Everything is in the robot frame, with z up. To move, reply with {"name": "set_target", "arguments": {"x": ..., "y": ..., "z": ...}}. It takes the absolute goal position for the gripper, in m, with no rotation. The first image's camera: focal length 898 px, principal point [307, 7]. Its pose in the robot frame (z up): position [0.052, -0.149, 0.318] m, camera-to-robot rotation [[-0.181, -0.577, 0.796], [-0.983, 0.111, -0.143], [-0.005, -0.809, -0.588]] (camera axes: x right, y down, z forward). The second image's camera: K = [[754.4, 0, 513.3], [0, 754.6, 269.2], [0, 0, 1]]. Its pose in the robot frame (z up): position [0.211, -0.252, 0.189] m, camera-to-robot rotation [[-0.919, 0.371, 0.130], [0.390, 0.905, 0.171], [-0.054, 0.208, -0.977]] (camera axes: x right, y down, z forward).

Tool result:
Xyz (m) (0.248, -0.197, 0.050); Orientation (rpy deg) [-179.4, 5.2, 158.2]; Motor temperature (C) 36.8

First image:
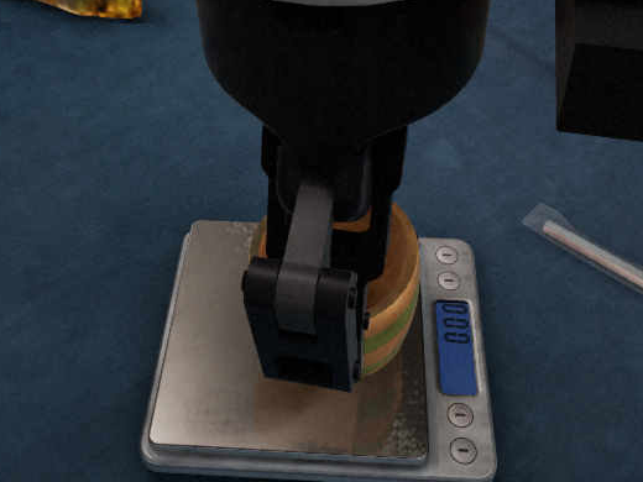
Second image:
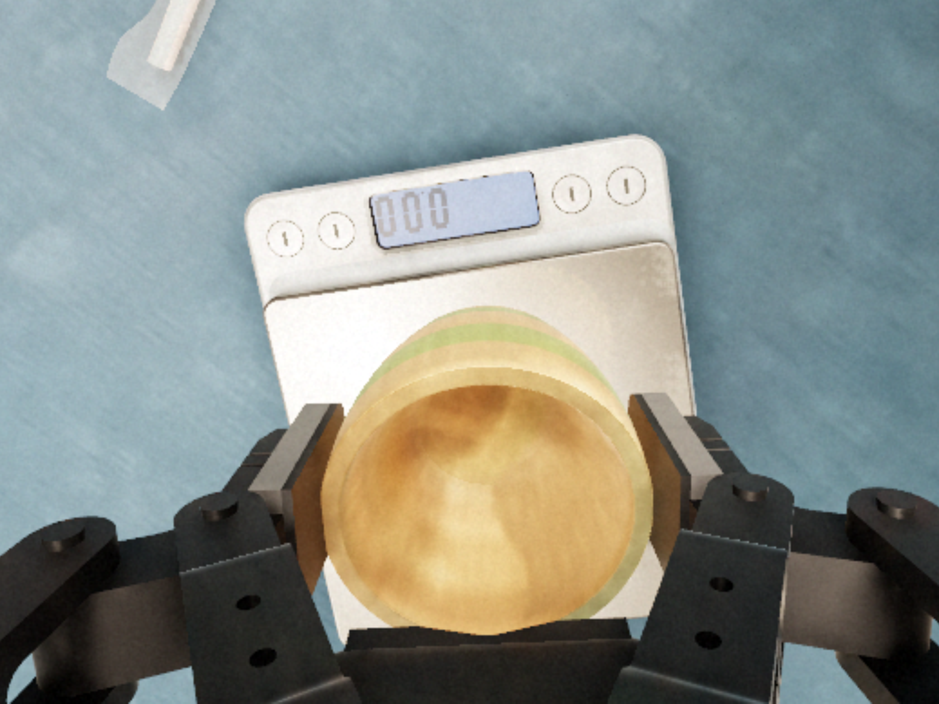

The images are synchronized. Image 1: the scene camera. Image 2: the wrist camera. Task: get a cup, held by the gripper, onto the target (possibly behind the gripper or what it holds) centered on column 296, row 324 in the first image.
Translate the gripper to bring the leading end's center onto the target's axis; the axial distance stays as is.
{"name": "set_target", "arguments": {"x": 0.254, "y": -0.180, "z": 0.050}}

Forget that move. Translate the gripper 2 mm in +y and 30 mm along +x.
{"name": "set_target", "arguments": {"x": 0.278, "y": -0.195, "z": 0.050}}
